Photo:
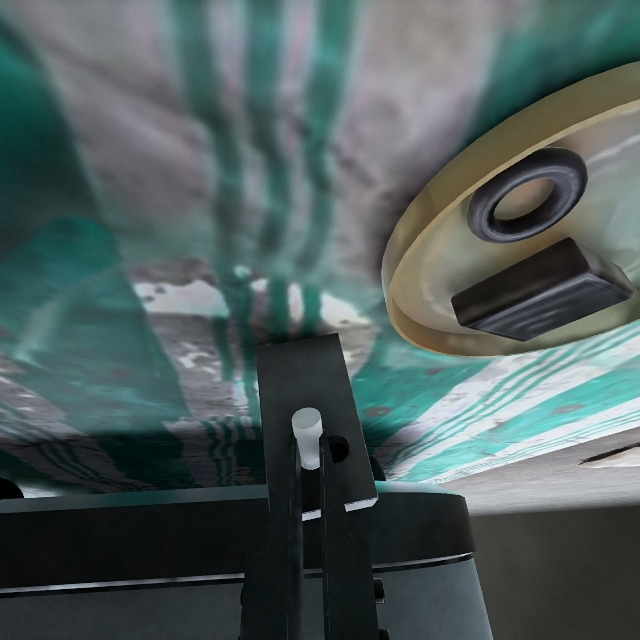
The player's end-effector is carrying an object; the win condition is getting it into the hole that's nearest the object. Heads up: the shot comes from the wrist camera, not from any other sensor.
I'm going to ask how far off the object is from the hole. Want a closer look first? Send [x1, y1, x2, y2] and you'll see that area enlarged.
[260, 390, 380, 510]
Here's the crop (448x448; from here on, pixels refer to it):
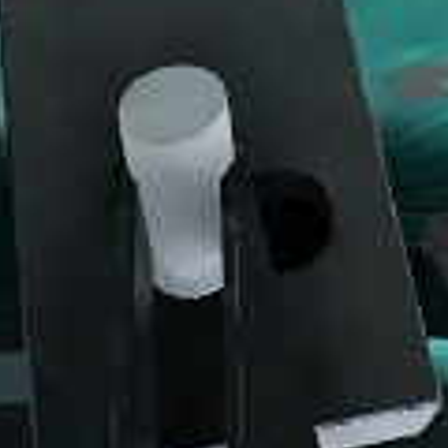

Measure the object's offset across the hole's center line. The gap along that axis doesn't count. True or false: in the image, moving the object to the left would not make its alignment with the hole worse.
False

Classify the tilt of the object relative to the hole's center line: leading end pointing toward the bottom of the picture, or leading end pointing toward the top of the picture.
down

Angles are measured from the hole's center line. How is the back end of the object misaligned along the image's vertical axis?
Tilted up

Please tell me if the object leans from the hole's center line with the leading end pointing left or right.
right

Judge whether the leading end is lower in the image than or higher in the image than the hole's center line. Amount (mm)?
lower, 4.7 mm

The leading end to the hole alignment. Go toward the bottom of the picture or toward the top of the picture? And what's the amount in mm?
up, 4.7 mm

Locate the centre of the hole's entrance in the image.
[276, 218]

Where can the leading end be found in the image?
[196, 258]

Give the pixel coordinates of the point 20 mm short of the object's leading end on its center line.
[162, 118]

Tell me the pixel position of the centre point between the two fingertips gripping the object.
[183, 141]

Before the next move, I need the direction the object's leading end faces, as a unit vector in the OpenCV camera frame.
[0.14, 0.83, 0.54]

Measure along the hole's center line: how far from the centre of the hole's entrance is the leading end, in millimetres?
Can't tell exactly when looking along the axis: about 0 to 13 mm. A look from the side would help.

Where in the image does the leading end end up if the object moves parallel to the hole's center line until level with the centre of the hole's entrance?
[201, 268]

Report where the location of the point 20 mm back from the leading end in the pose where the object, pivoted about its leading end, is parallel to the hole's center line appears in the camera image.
[175, 212]
